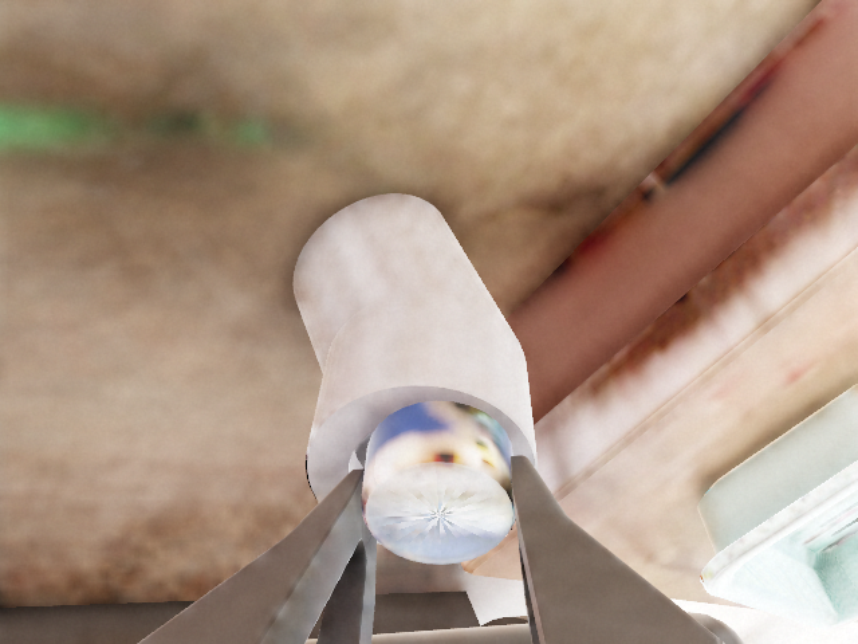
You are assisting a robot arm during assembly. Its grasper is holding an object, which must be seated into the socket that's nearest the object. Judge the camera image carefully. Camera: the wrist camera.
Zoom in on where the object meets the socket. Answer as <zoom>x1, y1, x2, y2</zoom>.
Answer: <zoom>240, 280, 590, 630</zoom>
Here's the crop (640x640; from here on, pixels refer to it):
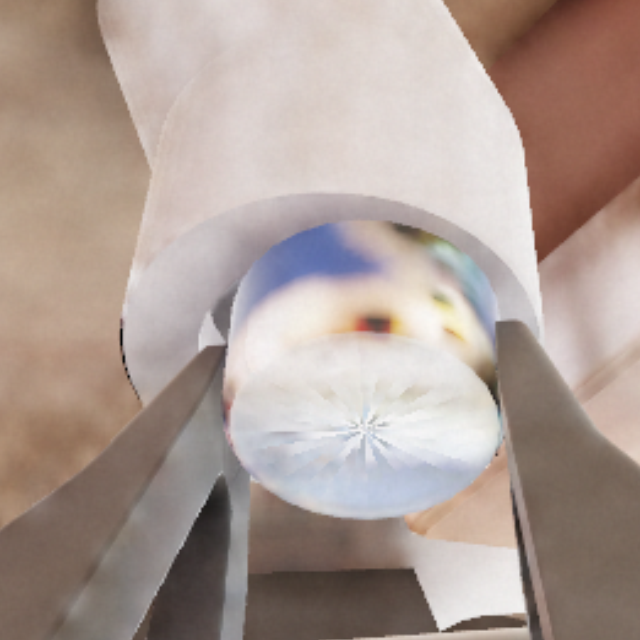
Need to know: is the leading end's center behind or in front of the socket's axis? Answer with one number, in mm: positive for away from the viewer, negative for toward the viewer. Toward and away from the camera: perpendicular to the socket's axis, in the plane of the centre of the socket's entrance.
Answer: -7.3
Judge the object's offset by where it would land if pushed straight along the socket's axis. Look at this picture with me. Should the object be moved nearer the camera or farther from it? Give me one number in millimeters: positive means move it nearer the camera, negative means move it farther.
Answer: -7.3 mm
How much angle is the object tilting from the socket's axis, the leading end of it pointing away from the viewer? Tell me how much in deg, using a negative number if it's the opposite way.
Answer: 0
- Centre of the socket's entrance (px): (331, 355)
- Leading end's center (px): (365, 322)
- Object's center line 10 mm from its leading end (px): (364, 388)
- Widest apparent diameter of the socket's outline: 266 px
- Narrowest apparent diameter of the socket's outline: 192 px
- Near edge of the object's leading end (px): (370, 219)
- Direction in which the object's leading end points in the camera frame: [0.02, -0.56, 0.83]
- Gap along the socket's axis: 2.0 mm
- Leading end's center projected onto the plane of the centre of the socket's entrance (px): (365, 310)
